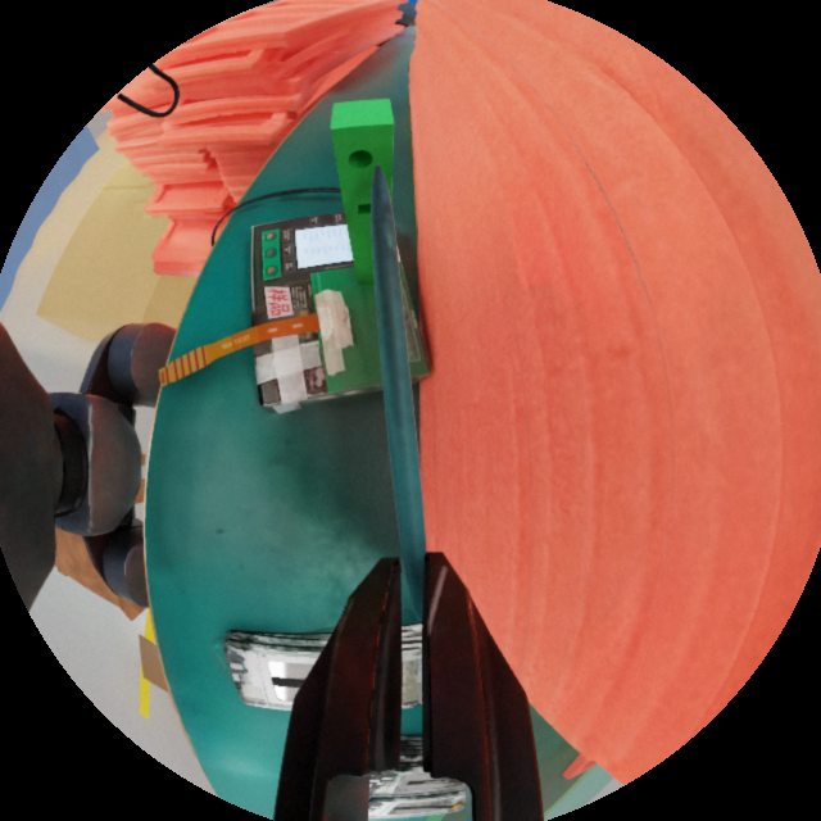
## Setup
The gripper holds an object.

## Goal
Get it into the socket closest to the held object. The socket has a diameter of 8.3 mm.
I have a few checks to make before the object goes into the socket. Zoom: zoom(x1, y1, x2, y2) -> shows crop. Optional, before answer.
zoom(300, 90, 430, 220)
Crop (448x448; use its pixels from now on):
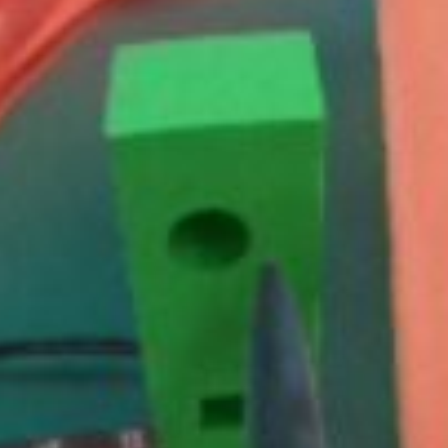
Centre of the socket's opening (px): (209, 240)
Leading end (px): (268, 265)
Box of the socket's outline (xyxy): [166, 209, 252, 270]
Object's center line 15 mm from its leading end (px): (277, 371)
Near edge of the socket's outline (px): (206, 209)
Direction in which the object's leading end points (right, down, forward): [-0.10, -0.99, 0.03]
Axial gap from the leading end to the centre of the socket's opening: 6.4 mm
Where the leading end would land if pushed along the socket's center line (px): (265, 230)
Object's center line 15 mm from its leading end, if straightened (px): (277, 364)
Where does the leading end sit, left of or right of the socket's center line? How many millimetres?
5.5 mm right
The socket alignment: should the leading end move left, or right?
Left
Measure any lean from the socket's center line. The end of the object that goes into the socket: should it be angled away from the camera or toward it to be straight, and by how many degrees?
Away from the camera, 3.4°
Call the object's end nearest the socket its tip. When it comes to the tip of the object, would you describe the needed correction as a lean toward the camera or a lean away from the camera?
Away
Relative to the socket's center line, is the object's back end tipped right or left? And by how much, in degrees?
0.3 deg left
